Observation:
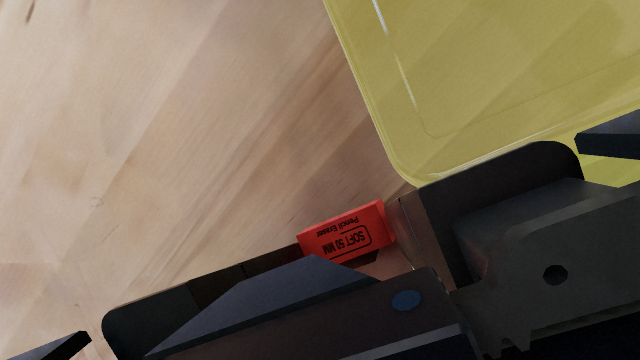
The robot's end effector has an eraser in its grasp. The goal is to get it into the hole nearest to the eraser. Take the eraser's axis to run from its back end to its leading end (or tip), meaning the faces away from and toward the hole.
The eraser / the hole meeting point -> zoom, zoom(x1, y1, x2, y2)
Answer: zoom(240, 160, 440, 360)
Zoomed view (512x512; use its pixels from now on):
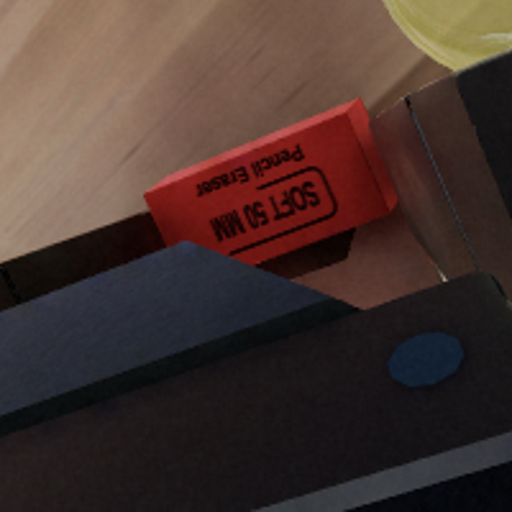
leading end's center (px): [294, 242]
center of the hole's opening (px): [245, 278]
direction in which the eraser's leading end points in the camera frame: [0.41, 0.91, 0.07]
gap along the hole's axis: 0.0024 m
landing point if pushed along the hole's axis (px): [299, 252]
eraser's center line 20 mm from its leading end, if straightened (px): [251, 153]
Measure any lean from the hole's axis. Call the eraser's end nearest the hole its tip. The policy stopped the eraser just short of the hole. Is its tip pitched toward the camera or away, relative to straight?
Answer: Its tip is pitched toward the camera.
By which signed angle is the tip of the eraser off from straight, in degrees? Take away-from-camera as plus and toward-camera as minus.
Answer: -11°
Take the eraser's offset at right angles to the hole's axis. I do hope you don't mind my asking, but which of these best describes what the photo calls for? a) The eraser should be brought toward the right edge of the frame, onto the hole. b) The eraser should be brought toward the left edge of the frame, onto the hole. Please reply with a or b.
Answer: b
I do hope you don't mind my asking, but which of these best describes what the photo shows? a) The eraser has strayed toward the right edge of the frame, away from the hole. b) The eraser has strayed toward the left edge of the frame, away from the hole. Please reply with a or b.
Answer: a
